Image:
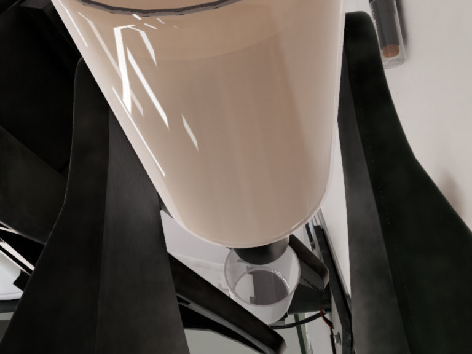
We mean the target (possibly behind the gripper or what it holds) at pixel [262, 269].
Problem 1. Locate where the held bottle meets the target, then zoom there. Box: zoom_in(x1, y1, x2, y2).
zoom_in(110, 84, 380, 354)
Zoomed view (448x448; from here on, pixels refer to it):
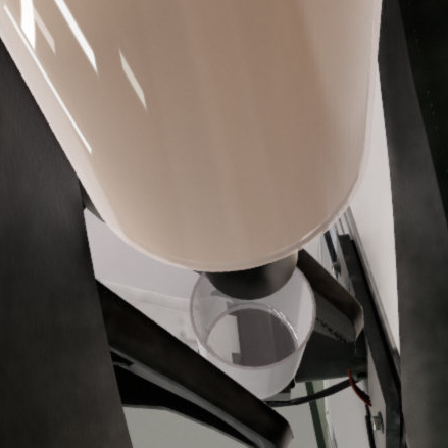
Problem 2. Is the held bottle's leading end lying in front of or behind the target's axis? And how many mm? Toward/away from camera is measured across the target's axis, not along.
Behind, 5 mm
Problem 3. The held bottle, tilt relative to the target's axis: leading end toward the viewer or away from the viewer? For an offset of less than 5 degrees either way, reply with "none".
none
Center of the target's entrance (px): [252, 307]
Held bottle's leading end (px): [250, 257]
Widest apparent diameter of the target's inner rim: 121 px
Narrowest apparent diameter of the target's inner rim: 112 px
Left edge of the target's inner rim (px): [192, 303]
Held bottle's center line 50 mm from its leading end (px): [213, 90]
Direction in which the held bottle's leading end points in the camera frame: [0.13, 0.50, 0.86]
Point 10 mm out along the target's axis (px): [253, 286]
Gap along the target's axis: 11 mm
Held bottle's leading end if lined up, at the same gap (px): [253, 283]
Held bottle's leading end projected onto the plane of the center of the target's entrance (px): [249, 282]
